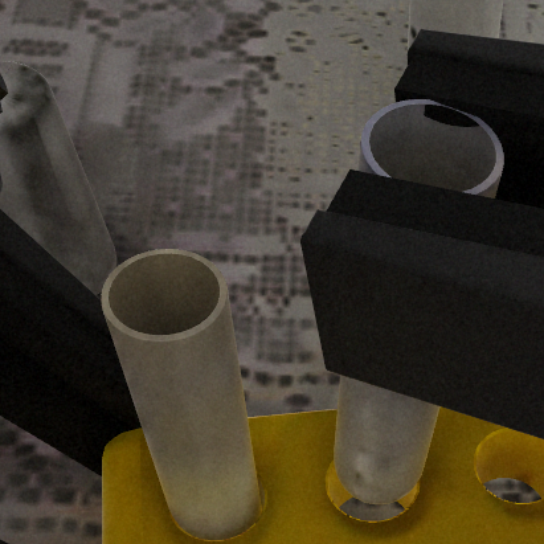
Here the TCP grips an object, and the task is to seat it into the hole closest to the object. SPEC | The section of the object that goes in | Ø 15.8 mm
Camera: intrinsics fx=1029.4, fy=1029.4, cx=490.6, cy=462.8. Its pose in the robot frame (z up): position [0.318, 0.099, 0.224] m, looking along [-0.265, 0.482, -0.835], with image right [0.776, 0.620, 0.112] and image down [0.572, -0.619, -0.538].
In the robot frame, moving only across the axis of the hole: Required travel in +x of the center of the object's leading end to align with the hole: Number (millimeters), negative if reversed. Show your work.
Move right ≈ -0.6 mm, along [0.76, 0.65, 0.00]
Move away from the camera ≈ -0.2 mm, along [-0.65, 0.76, 0.00]
x: -0.6 × 0.76 + -0.2 × -0.65 = -0.3 mm
=> -0.3
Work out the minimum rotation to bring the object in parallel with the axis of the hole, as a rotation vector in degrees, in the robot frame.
[2, -4, 0]
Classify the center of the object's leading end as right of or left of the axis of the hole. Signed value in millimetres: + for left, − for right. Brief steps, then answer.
Lower end at (376,476), hole at (373,481)
Gap along the axis ≈ 1.4 mm
Pushed straight in, it lands at (376,480)
Its miss has a component of 3.1 px right
Scale that way ≈ 5.59 px/mm
Offset = 3.1 / 5.59 = 0.6 mm
=> -0.6
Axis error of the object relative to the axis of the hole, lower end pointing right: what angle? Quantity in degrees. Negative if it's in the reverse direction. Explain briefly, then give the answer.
Lower end at (376,476)
50 mm back along its center line: (408,292)
If it were straight, that would be at (383,285)
The difference has a component of 25.2 px right
At about 7.26 px/mm, that's 25.2 / 7.26 = 3.5 mm
Its rear end leans asin(3.5 / 50) = 4° that way, so its lower end points left
=> -4
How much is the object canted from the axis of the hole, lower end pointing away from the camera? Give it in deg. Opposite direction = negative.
1
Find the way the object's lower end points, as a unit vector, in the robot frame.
[-0.07, -0.03, -1.00]
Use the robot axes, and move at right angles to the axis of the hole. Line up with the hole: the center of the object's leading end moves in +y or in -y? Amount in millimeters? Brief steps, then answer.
Move right ≈ -0.6 mm, along [0.76, 0.65, 0.00]
Move away from the camera ≈ -0.2 mm, along [-0.65, 0.76, 0.00]
y: -0.6 × 0.65 + -0.2 × 0.76 = -0.5 mm
=> -y, 0.5 mm
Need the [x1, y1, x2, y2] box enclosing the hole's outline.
[328, 444, 417, 519]
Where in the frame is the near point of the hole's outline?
(371,520)
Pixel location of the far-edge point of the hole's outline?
(374,444)
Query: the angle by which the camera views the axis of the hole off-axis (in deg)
32 degrees
